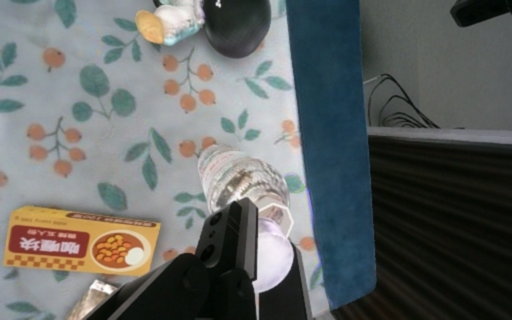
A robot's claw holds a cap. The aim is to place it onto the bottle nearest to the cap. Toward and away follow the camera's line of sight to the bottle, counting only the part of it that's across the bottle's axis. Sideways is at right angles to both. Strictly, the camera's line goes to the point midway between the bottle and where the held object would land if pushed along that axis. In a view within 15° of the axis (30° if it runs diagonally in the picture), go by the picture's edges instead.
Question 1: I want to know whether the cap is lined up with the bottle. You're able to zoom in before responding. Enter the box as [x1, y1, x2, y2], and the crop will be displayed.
[130, 130, 320, 320]
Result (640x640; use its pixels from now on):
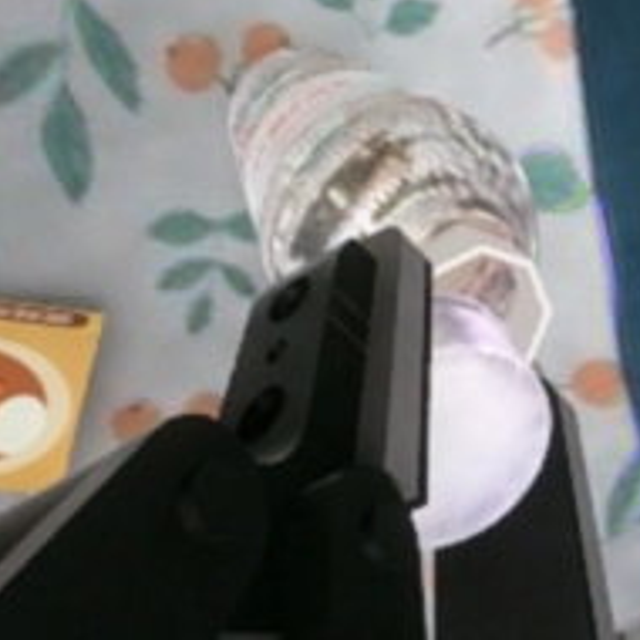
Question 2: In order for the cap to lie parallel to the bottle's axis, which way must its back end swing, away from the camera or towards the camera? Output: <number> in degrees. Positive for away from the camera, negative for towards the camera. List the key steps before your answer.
If it were straight, the cap would be seen about 33° from end-on
It's seen about 39° from end-on
Its back end leans 39 - 33 = 6° away from the camera, so its leading end points towards the camera
Final answer: -6
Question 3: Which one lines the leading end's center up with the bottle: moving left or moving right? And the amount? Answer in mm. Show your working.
Leading end at x=414, y=390, bottle at x=479, y=321
Gap along the axis ≈ 12.3 mm
Pushed straight on, it lands at x=393, y=351
Its miss has a component of 87.9 px left
Scale that way ≈ 6.32 px/mm
Offset = 87.9 / 6.32 = 13.9 mm
Final answer: right, 13.9 mm
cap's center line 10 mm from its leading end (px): x=437, y=436
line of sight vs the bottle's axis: 32 deg
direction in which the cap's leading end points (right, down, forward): [-0.31, -0.26, 0.92]
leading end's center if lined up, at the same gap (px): x=508, y=356
